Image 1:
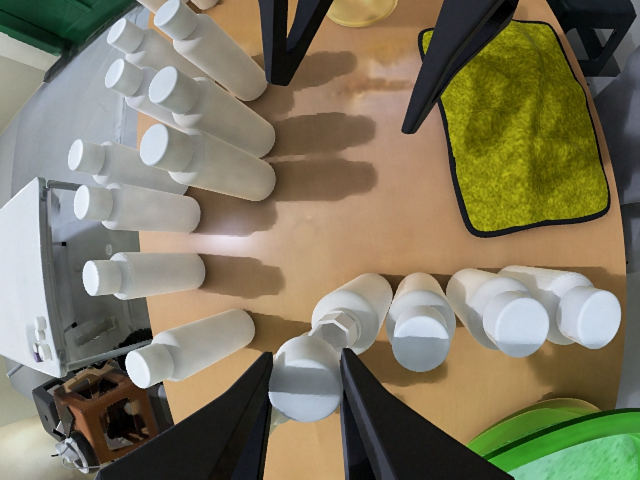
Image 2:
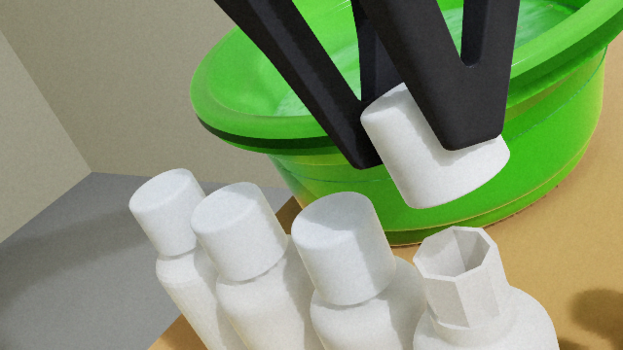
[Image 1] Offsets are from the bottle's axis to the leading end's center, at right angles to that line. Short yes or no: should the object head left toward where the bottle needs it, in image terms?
No
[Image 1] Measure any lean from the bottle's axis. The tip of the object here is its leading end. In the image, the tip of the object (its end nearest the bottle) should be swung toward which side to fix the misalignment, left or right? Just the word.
right
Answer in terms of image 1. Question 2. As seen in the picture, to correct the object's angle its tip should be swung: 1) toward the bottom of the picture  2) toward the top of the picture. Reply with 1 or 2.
1
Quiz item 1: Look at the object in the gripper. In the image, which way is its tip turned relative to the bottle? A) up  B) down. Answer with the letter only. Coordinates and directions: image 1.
A
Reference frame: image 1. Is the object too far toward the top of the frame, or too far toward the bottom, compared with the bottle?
Too far toward the bottom
